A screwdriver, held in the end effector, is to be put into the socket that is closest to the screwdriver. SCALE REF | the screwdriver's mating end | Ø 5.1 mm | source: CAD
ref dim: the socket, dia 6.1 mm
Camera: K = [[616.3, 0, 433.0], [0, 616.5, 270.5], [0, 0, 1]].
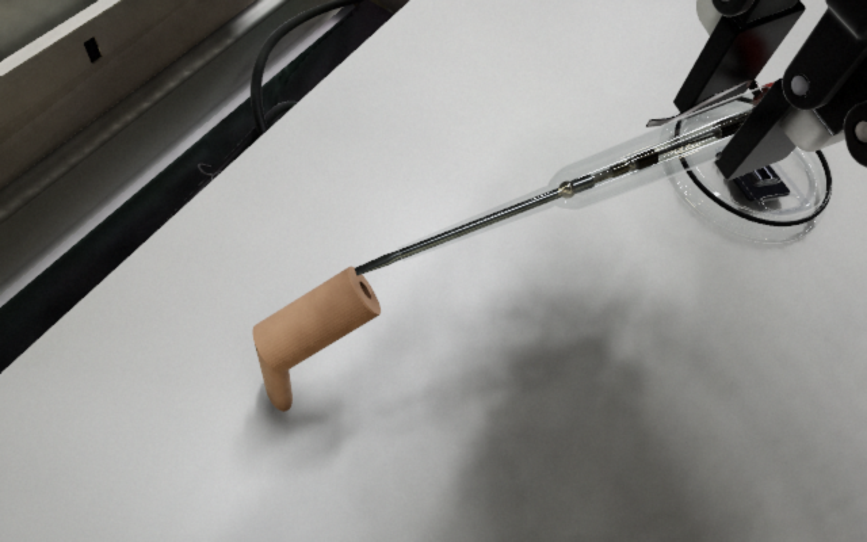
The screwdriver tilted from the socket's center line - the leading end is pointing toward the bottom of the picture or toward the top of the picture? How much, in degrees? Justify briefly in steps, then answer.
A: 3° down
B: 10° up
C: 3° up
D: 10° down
Leading end at (355, 272)
50 mm back along its center line: (517, 208)
If it were straight, that would be at (507, 178)
The difference has a component of 31.3 px toward the bottom of the picture
At about 3.56 px/mm, that's 31.3 / 3.56 = 8.8 mm
Its rear end leans asin(8.8 / 50) = 10° that way, so its leading end points toward the top of the picture
So: B

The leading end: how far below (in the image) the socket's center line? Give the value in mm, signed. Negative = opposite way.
-6.0

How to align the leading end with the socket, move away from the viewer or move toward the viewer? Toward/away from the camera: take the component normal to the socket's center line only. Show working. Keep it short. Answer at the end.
Leading end at (355, 272), socket at (365, 290)
Gap along the axis ≈ 1.5 mm
Pushed straight in, it lands at (351, 274)
Its miss has a component of 4.2 px toward the viewer
Scale that way ≈ 0.87 px/mm
Offset = 4.2 / 0.87 = 4.8 mm
So: away

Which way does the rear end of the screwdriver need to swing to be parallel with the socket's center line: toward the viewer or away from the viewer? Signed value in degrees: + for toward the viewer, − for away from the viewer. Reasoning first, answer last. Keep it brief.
If it were straight, the screwdriver would be seen about 76° from end-on
It's seen about 87° from end-on
Its rear end leans 87 - 76 = 11° away from the viewer, so its leading end points toward the viewer
So: 11
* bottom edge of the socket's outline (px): (371, 299)
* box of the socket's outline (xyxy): [359, 281, 371, 299]
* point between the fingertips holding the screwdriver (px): (729, 129)
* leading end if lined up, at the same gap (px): (369, 287)
